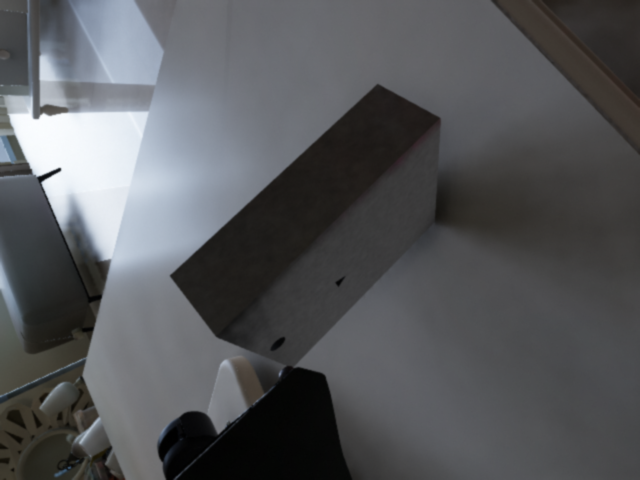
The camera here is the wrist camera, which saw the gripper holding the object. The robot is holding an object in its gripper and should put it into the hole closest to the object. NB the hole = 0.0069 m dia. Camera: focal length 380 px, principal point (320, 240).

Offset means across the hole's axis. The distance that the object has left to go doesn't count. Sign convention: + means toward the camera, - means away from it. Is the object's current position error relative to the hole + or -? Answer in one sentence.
The error is +.
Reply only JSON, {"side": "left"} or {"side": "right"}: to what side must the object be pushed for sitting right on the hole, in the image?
{"side": "right"}
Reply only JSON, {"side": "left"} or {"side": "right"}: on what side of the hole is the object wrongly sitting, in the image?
{"side": "left"}
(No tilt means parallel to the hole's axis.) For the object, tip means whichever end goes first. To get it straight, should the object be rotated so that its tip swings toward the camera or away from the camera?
Away from the camera
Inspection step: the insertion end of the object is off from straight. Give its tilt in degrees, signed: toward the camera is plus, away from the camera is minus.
8°
